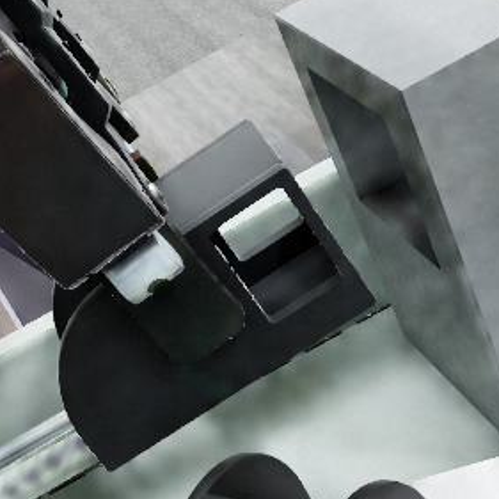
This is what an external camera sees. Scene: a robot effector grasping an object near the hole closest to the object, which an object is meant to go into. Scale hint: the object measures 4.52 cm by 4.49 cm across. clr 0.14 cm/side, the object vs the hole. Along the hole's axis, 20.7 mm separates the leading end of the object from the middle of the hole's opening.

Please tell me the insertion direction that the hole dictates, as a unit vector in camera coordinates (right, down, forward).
[0.88, -0.48, 0.02]

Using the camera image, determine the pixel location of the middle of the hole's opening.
[370, 164]

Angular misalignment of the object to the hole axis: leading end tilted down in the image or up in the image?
up

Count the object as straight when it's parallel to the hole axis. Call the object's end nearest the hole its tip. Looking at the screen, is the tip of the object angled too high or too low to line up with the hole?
Too high

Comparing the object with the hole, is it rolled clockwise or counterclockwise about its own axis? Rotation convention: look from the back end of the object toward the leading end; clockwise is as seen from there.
counterclockwise

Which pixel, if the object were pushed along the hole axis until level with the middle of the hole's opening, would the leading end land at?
[379, 167]

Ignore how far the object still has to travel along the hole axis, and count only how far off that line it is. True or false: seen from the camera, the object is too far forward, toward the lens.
True

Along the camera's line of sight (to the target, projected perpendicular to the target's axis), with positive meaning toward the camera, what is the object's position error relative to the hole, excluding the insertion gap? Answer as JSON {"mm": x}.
{"mm": 6.1}

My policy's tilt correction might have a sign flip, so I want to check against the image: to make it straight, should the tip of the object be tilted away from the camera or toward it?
The tip should be tilted away from the camera.

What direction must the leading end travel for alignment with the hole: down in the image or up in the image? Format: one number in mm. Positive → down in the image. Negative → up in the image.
-1.7

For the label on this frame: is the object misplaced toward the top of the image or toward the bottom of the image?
Bottom

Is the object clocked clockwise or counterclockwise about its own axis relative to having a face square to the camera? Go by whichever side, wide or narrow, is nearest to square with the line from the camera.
clockwise

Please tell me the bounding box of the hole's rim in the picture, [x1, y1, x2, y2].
[305, 65, 441, 270]

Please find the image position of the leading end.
[310, 204]
